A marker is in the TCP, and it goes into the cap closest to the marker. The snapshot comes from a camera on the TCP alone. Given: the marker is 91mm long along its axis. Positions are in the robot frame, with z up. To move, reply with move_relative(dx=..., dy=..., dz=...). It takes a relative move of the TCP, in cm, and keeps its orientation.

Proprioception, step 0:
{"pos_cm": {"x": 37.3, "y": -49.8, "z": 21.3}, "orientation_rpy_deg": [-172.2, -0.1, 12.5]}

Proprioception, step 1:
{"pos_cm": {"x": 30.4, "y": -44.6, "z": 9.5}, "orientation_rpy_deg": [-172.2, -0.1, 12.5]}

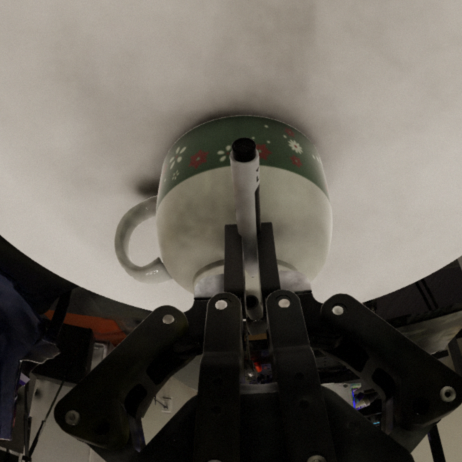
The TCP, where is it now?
{"x": 30.4, "y": -44.6, "z": 9.5}
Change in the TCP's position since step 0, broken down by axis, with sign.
{"x": -6.9, "y": 5.2, "z": -11.8}
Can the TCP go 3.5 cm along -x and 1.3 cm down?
move_relative(dx=-3.5, dy=0.0, dz=-1.3)
